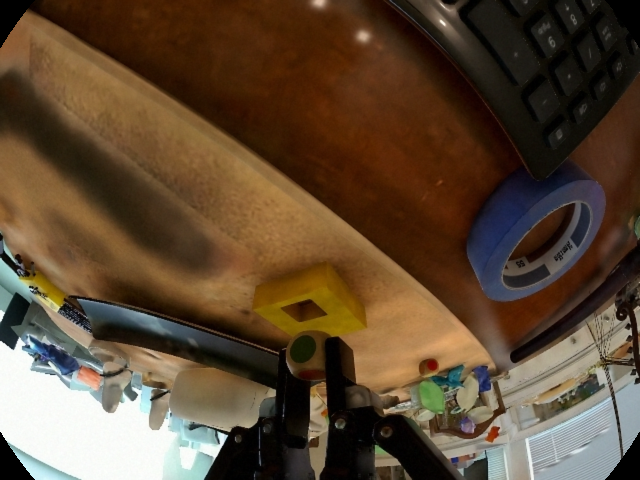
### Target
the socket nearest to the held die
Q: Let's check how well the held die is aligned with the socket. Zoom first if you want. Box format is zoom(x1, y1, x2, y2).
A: zoom(250, 270, 390, 410)
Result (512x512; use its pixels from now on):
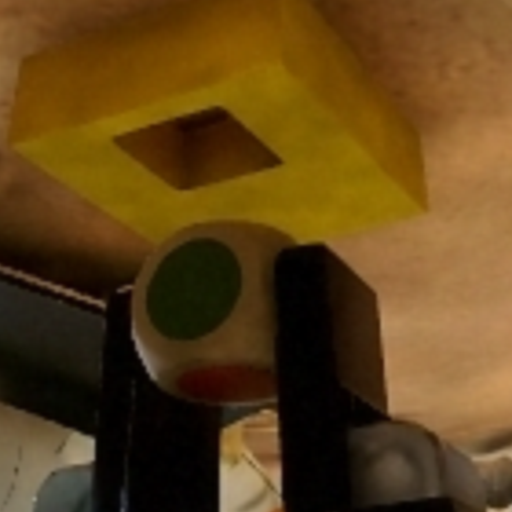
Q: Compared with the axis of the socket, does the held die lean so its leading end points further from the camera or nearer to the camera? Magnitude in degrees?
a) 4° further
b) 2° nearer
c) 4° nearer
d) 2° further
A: a
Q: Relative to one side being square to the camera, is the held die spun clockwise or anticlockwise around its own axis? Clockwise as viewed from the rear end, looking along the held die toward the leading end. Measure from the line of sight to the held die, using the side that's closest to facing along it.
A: anticlockwise
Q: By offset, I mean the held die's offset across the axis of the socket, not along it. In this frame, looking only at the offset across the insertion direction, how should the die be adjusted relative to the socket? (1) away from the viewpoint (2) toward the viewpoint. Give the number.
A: 1
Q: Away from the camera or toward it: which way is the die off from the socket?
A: toward
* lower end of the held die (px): (231, 251)
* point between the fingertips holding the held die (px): (244, 292)
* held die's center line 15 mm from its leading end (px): (230, 344)
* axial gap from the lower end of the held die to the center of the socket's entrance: 22.9 mm
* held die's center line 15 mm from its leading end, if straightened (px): (230, 346)
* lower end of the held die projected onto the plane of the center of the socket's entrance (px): (232, 120)
